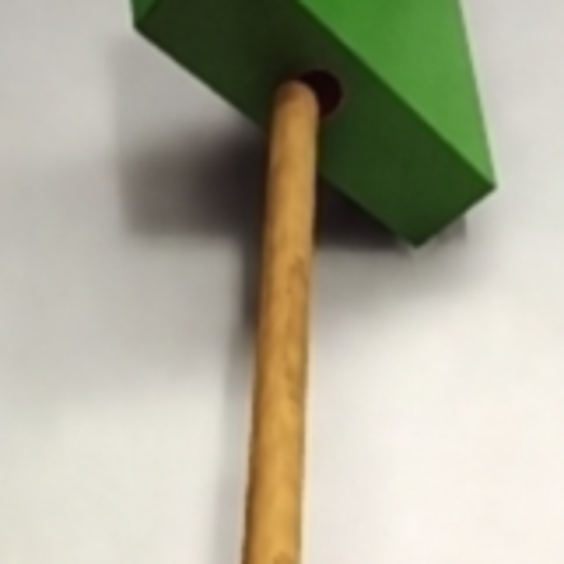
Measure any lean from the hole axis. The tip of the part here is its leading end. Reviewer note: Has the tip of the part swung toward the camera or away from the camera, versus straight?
The tip has swung 11° away from the camera.

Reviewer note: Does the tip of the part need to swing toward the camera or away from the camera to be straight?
The tip needs to swing 11° toward the camera.

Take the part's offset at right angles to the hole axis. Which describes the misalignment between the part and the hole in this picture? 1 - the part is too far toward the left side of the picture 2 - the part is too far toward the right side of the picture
1

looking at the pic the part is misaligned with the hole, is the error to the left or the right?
to the left

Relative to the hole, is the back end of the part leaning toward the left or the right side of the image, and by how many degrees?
Toward the left side, 7 degrees

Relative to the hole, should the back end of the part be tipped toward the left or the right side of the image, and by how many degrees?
Toward the right side, 7 degrees
